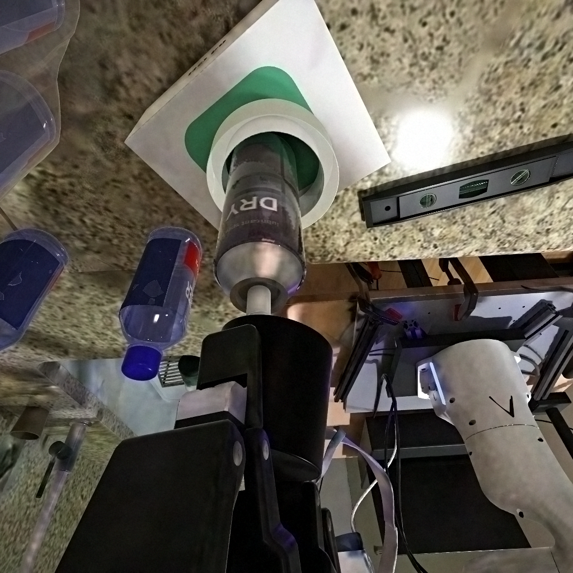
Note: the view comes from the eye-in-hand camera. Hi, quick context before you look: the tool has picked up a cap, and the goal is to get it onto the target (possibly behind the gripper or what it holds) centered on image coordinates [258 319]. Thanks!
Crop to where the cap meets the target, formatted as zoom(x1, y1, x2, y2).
zoom(200, 280, 400, 480)
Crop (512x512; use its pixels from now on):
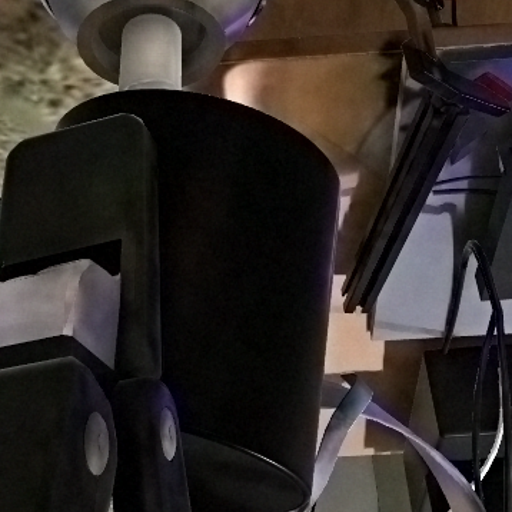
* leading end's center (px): [194, 175]
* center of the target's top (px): [149, 101]
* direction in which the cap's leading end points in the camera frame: [0.18, -0.75, 0.64]
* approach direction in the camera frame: [-0.03, -0.73, 0.68]
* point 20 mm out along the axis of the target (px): [146, 192]
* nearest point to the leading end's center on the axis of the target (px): [146, 180]
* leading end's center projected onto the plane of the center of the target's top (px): [194, 95]
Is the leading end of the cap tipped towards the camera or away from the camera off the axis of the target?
towards
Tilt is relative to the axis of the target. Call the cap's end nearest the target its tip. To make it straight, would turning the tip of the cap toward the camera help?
No
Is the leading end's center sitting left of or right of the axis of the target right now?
right
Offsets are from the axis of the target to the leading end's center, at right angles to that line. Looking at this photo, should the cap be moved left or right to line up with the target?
It should be moved left.
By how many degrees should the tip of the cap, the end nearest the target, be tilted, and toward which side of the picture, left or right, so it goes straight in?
12° to the left
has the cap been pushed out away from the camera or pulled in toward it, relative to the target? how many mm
pulled in toward the camera, 1.8 mm
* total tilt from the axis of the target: 12 degrees
